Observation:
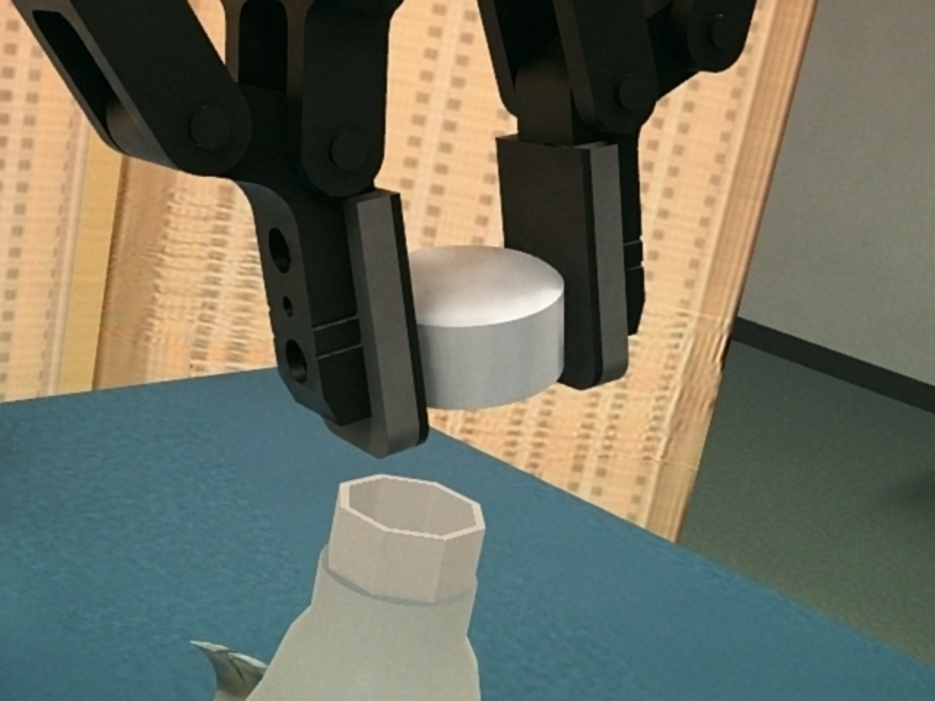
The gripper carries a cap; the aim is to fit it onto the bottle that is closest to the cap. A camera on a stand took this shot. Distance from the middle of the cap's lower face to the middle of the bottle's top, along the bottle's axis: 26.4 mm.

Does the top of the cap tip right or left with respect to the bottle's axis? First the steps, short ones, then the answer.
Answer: Bottom at (463, 363)
10 mm back along its center line: (461, 303)
If it were straight, that would be at (476, 301)
The difference has a component of 13.8 px left
At about 6.68 px/mm, that's 13.8 / 6.68 = 2.1 mm
Its top leans asin(2.1 / 10) = 12° that way, so its bottom points right
=> Left
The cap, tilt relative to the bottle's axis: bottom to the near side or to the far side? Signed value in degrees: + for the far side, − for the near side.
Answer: 10
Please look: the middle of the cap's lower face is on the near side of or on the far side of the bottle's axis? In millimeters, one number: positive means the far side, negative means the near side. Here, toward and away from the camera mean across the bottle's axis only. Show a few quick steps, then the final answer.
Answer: Bottom at (463, 363), bottle at (411, 505)
Gap along the axis ≈ 26.4 mm
Pushed straight on, it lands at (431, 521)
Its miss has a component of 12.1 px to the near side
Scale that way ≈ 2.42 px/mm
Offset = 12.1 / 2.42 = 5.0 mm
=> -5.0
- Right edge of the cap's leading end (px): (563, 365)
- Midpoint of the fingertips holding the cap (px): (471, 362)
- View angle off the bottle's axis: 68 degrees
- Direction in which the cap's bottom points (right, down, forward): [0.02, 0.91, 0.42]
